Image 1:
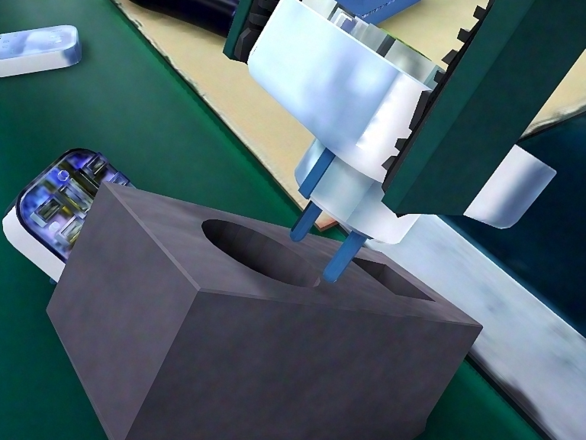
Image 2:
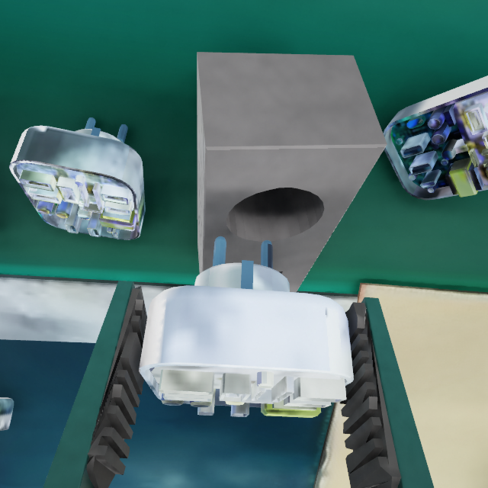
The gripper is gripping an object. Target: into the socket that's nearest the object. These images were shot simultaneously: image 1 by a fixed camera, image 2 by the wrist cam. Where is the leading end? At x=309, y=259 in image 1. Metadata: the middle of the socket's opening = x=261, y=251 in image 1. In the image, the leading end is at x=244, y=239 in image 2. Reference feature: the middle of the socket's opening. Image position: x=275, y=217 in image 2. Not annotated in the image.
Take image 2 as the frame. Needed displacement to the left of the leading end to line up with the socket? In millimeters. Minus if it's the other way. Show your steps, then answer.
Leading end at x=244, y=239, socket at x=275, y=217
Gap along the axis ≈ 5.9 mm
Pushed straight in, it lands at x=242, y=226
Its miss has a component of 33.8 px to the left
Scale that way ≈ 2.43 px/mm
Offset = 33.8 / 2.43 = 13.9 mm
Answer: -13.9

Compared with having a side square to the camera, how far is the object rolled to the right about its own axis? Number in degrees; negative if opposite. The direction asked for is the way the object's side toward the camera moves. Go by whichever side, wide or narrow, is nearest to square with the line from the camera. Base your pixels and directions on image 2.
5

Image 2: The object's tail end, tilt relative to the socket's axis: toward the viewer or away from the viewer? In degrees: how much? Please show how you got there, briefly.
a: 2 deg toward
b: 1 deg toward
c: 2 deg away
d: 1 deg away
Leading end at x=244, y=239
50 mm back along its center line: x=239, y=364
If it were straight, that would be at x=260, y=364
The difference has a component of 1.1 px toward the viewer
At about 0.57 px/mm, that's 1.1 / 0.57 = 1.9 mm
Its tail end leans asin(1.9 / 50) = 2° that way, so its leading end points away from the viewer
Answer: a

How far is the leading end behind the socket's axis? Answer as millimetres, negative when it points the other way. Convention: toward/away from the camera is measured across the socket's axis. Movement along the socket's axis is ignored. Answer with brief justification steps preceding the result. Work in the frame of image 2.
Image 2: leading end at x=244, y=239, socket at x=275, y=217
Image 1: leading end at x=309, y=259, socket at x=261, y=251
Let g be the gap along the axis, d the offset away from image 2's camera, and s the offset to the right in image 2
s ≈ -13.9 mm
In image 2 it looks 6.4 mm out along the axis: 0.86 g + 0.51 d + 0.03 s = 6.4
In image 1 it looks 13.5 mm across the axis (right is positive): 0.53 d - 0.84 s = 13.5
Solving: g = 5.9 mm, d = 3.4 mm
Answer: 3.4
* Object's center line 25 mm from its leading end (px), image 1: x=357, y=190
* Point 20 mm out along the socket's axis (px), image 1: x=291, y=193
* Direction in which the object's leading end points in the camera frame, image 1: [-0.53, 0.79, 0.31]
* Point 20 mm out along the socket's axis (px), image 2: x=283, y=261
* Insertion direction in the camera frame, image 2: [-0.11, -0.88, 0.46]
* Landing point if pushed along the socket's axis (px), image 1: x=300, y=276

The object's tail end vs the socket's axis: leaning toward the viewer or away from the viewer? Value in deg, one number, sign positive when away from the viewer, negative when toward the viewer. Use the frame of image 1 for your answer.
-6
